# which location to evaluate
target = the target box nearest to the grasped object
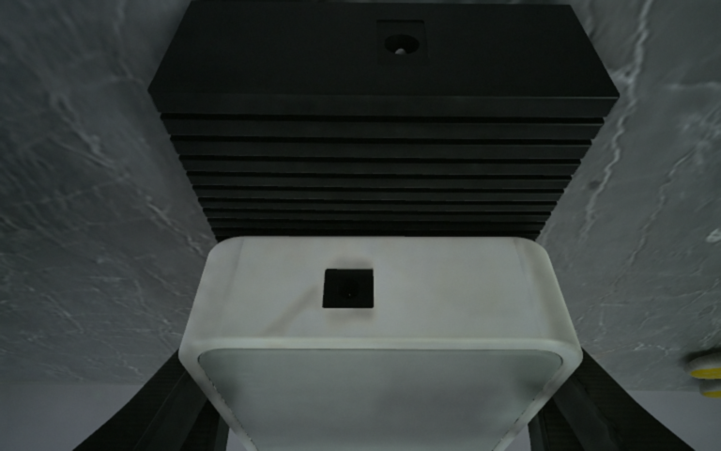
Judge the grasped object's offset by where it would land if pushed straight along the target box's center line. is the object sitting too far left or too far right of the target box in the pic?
too far right
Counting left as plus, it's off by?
-0.7 mm
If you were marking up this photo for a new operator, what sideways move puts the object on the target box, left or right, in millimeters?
Left, 0.7 mm
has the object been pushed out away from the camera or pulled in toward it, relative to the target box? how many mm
pushed out away from the camera, 10.4 mm
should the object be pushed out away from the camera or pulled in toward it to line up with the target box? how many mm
pulled in toward the camera, 10.4 mm
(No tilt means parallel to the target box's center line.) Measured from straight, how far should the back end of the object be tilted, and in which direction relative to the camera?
5°, away from the camera
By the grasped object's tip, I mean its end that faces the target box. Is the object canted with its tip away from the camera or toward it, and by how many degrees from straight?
Tip away from the camera, 5°
